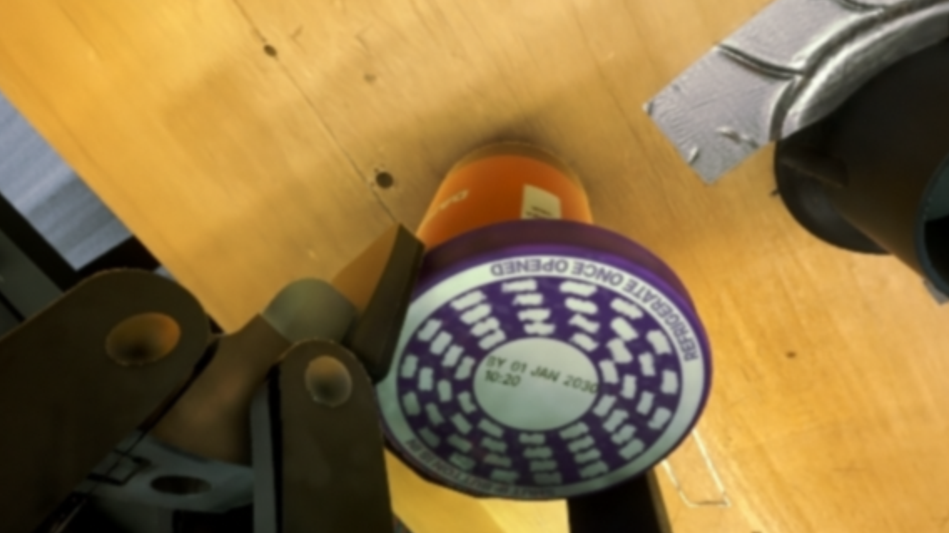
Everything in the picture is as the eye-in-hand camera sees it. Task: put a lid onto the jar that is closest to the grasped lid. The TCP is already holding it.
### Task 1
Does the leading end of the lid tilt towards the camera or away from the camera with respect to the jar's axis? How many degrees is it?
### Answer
0°

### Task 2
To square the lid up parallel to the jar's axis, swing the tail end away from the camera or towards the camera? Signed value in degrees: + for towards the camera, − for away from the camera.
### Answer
0

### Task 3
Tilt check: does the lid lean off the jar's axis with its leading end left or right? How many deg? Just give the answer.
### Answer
7° left

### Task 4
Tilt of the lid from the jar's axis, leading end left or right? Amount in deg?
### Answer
7° left

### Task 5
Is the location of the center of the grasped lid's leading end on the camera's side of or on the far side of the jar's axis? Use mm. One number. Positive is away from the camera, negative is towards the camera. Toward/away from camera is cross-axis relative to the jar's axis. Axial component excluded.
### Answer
-29.9

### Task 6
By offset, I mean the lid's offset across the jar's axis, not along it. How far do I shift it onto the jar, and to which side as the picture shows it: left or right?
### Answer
10.0 mm to the left

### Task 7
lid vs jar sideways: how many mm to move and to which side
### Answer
10.0 mm, left

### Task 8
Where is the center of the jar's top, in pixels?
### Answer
[481, 421]

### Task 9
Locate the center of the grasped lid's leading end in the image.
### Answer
[532, 361]

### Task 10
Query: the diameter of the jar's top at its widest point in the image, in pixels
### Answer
239

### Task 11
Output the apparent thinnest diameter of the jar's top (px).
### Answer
169

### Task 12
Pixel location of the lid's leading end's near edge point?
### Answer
[551, 216]

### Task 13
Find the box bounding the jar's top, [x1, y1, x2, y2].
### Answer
[367, 325, 604, 499]

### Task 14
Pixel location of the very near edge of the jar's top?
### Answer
[488, 325]

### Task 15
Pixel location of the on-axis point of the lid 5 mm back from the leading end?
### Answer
[534, 378]

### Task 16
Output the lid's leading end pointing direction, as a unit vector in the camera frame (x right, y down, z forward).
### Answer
[0.04, -0.44, 0.90]

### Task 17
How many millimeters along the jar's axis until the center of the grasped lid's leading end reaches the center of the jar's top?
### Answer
9.1 mm

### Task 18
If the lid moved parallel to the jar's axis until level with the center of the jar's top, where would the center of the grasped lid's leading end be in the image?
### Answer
[533, 332]
